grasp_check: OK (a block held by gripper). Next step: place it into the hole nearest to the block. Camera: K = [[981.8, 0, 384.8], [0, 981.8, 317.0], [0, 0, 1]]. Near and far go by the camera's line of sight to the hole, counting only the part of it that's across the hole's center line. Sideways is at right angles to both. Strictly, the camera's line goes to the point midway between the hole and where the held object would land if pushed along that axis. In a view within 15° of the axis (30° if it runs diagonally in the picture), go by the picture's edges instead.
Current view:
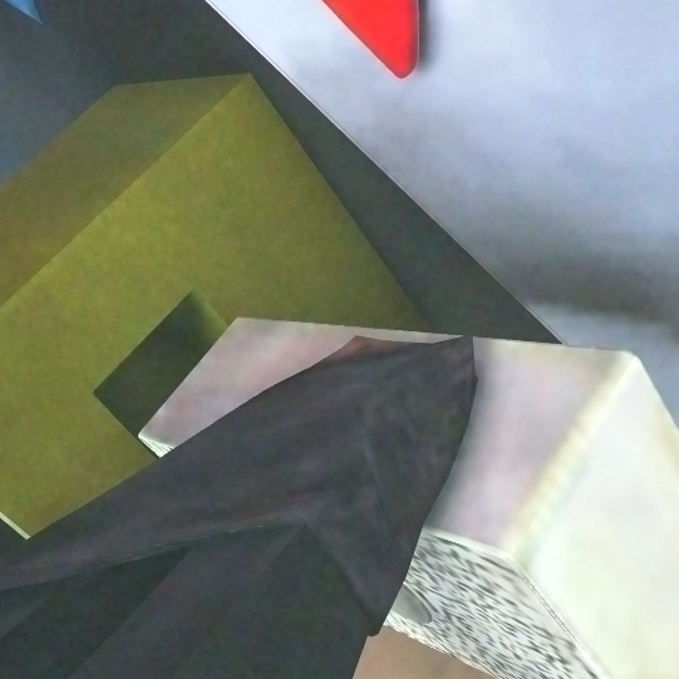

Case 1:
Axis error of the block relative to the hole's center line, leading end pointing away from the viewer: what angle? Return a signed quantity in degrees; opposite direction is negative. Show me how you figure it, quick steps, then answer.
If it were straight, the block would be seen about 35° from end-on
It's seen about 32° from end-on
Its tail end leans 35 - 32 = 3° toward the viewer, so its leading end points away from the viewer
Final answer: 3
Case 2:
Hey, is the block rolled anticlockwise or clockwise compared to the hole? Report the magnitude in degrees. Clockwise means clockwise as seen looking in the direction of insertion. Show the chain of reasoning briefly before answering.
Across its leading end, its midline runs from (220, 514) to (311, 397)
Matched to the hole, that would run from (219, 513) to (312, 398)
So it's rolled about 1° anticlockwise
Final answer: anticlockwise, 1°
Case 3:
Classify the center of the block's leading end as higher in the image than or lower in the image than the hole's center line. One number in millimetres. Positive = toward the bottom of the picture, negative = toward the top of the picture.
1.7
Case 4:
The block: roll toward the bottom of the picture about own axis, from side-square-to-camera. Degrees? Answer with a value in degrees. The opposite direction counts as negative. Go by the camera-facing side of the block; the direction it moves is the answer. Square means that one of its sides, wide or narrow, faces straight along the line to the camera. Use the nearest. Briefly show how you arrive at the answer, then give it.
Across its leading end, its midline runs from (220, 514) to (311, 397)
Square to the camera, that would run from (246, 527) to (288, 382)
So it's rolled about 25° toward the top of the picture
Final answer: -25
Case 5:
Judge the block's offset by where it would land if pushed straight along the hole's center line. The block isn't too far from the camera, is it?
No, it isn't.
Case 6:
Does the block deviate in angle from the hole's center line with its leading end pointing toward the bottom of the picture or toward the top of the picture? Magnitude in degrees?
down, 6°
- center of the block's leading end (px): (267, 454)
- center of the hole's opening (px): (216, 416)
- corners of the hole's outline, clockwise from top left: (194, 287), (322, 435), (235, 536), (90, 394)
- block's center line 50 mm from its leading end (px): (502, 519)
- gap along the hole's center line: 23.1 mm
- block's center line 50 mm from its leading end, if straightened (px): (501, 572)
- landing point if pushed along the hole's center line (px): (196, 418)
